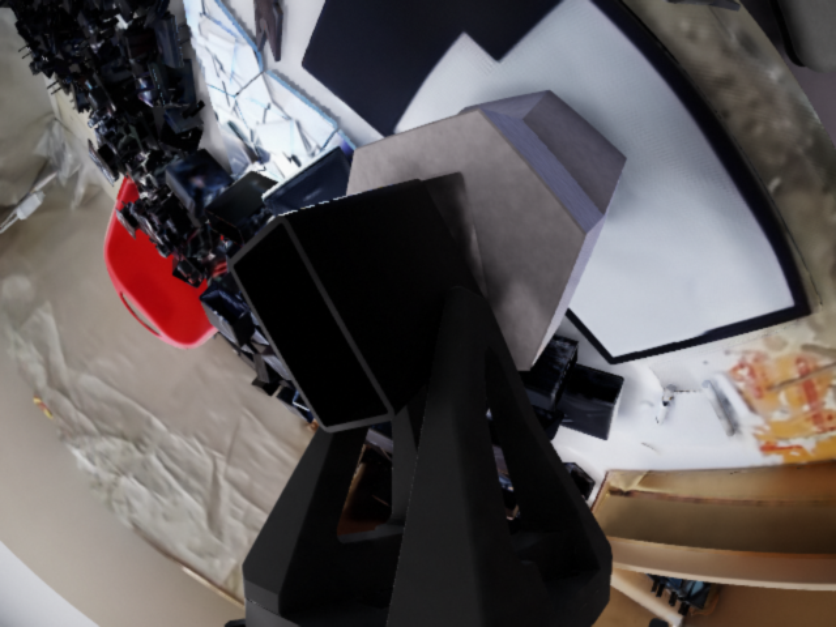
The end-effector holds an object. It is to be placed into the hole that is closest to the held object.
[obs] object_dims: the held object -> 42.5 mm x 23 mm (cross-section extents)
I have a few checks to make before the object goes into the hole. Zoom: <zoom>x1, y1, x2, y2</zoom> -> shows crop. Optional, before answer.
<zoom>170, 60, 540, 430</zoom>
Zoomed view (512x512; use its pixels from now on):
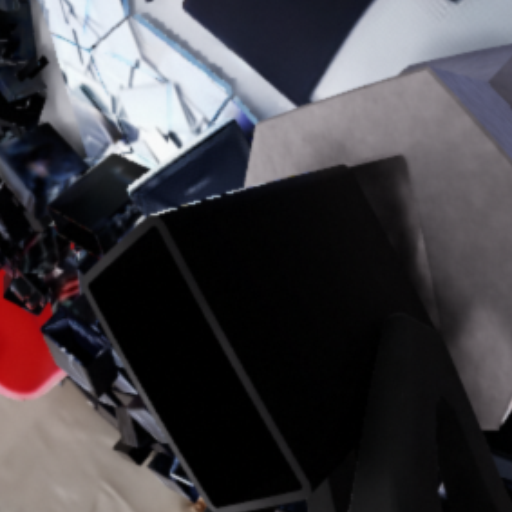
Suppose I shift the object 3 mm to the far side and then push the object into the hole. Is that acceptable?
Not yet. That move goes the wrong way. Swing the object's back end 4° toward the top of the picture, pivoting on its leading end. Turn it 16° clockwise, as seen from its back end. Shift the object 3 mm to the near side. Then push it straight in.
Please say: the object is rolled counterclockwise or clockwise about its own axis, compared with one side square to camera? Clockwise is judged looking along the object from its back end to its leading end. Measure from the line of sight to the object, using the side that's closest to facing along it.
clockwise
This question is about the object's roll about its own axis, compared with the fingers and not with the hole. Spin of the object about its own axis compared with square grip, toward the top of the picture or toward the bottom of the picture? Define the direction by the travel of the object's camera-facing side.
up
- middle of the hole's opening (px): [372, 267]
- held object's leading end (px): [355, 276]
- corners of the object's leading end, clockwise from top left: [268, 211], [347, 158], [449, 349], [361, 382]
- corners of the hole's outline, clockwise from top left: [299, 175], [403, 148], [448, 367], [345, 371]
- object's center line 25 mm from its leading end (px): [287, 317]
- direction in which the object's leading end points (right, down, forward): [0.48, -0.38, 0.79]
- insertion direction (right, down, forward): [0.51, -0.32, 0.80]
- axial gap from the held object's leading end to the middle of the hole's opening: 3 mm
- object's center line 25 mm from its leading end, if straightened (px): [282, 309]
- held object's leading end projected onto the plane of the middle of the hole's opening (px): [362, 273]
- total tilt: 4°
